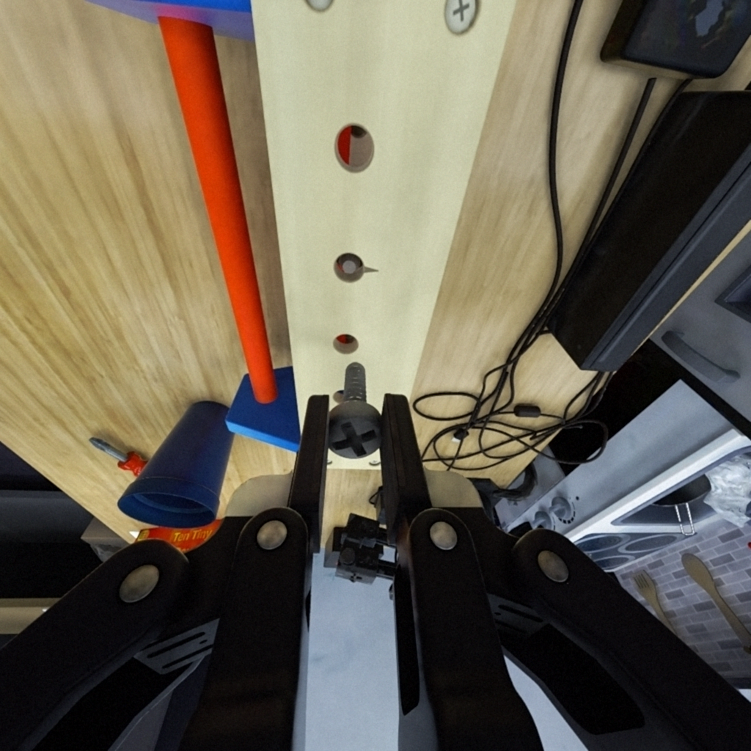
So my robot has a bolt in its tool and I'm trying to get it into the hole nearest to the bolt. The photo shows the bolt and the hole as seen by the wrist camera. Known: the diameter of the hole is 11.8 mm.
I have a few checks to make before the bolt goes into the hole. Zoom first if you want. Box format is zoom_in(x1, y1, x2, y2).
zoom_in(300, 300, 440, 440)
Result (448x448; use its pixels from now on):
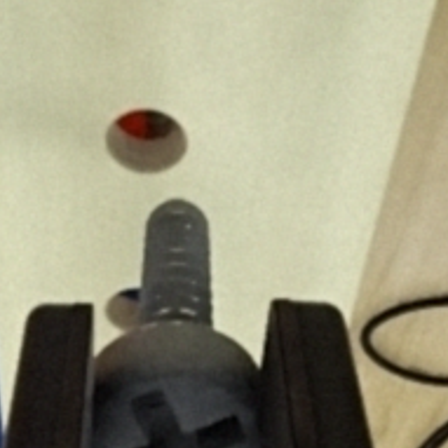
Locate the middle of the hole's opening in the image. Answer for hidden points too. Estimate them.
[146, 142]
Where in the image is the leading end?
[177, 213]
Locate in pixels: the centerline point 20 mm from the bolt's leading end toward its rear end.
[176, 287]
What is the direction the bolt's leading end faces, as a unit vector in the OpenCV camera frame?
[-0.05, -0.49, 0.87]
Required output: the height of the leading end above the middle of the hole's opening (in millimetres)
18.7
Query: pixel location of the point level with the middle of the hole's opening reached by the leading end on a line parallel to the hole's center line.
[179, 135]
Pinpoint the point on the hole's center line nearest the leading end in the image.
[141, 220]
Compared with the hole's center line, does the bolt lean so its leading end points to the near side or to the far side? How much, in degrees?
14 degrees to the far side
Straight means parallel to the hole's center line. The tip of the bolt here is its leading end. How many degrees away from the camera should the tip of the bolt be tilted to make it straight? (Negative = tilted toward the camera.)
-14°
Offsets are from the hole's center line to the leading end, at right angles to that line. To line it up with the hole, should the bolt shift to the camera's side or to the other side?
the other side
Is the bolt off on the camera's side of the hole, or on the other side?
the camera's side
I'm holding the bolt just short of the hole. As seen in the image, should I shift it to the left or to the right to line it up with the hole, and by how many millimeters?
To the left, 5.2 mm
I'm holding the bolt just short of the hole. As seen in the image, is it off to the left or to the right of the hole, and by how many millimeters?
To the right, 5.2 mm
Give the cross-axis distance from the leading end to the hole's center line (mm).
5.5
